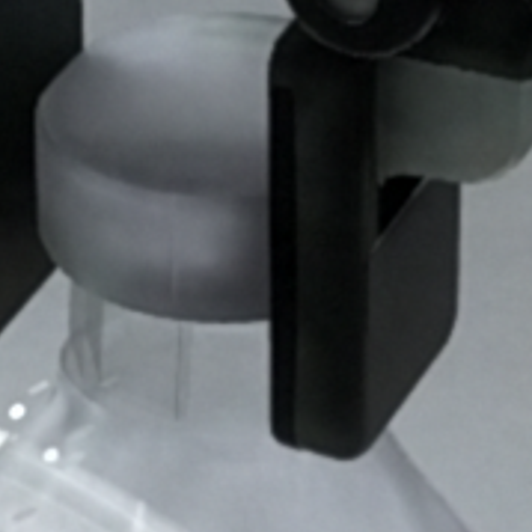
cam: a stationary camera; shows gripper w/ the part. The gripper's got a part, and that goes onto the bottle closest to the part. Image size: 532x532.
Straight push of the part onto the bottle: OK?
No. Tilt the part's upper end 3° right and 5° farther from the camera, pivoting on its leading end. Then push it straight on.
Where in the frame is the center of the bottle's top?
(222, 263)
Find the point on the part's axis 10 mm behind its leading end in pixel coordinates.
(225, 120)
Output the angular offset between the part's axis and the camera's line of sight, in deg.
59°
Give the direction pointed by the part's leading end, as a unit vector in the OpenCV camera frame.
[0.02, 0.84, 0.55]
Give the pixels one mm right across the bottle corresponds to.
12.6
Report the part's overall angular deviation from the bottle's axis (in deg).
6°
